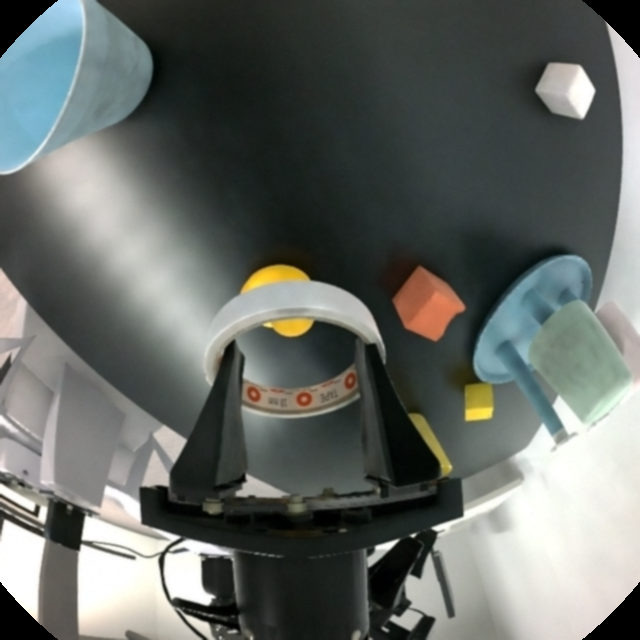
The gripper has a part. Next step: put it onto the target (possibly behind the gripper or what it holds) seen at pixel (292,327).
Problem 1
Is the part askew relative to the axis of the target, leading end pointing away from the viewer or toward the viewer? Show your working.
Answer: If it were straight, the part would be seen about 45° from end-on
It's seen about 50° from end-on
Its tail end leans 50 - 45 = 5° away from the viewer, so its leading end points toward the viewer
Answer: Toward

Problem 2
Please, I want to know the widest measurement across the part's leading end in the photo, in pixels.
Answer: 168

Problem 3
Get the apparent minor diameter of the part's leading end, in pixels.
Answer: 114

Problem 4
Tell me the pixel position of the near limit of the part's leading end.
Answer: x=288, y=278

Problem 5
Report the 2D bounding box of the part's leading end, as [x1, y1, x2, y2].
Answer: [208, 279, 375, 393]

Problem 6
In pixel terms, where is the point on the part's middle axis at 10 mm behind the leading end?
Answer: x=294, y=363

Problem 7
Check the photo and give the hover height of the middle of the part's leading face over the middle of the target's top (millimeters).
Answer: 17.8

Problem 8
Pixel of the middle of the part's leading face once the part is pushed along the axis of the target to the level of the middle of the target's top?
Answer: x=291, y=326
